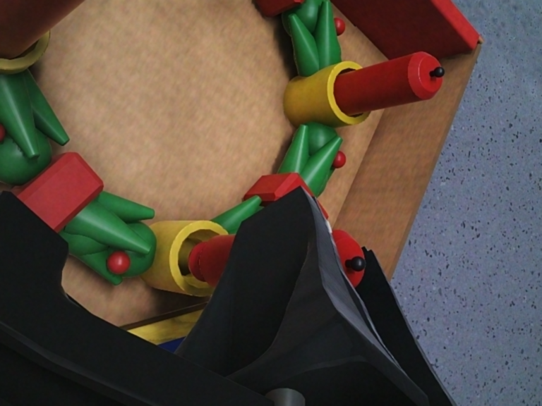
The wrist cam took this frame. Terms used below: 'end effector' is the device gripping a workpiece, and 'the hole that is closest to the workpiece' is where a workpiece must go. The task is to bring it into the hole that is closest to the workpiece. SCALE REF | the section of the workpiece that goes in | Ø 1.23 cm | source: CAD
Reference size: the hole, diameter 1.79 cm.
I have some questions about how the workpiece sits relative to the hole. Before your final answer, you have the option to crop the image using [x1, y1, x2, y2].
[150, 210, 270, 330]
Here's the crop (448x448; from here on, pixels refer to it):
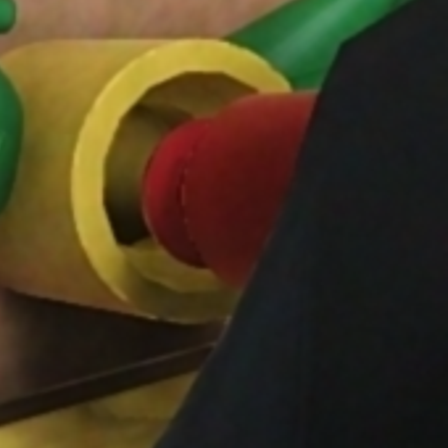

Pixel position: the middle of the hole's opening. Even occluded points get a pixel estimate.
(201, 181)

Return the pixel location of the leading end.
(197, 193)

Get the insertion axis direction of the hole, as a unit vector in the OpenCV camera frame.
[-0.58, 0.03, 0.81]

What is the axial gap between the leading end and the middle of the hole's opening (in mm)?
4 mm

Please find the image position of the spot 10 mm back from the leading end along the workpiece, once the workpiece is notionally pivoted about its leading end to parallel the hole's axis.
(260, 199)

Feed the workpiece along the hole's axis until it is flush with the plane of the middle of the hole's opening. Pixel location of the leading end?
(171, 190)

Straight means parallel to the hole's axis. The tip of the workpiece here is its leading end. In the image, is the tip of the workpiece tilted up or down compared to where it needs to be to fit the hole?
down

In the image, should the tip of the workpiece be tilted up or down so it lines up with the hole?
up

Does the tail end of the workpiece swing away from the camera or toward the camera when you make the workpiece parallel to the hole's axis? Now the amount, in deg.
toward, 3°

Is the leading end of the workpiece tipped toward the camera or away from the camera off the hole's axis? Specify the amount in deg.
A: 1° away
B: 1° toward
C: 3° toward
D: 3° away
C

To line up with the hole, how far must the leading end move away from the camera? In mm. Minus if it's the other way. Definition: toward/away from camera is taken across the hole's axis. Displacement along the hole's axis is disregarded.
3

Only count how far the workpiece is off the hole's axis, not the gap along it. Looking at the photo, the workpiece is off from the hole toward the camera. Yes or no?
Yes
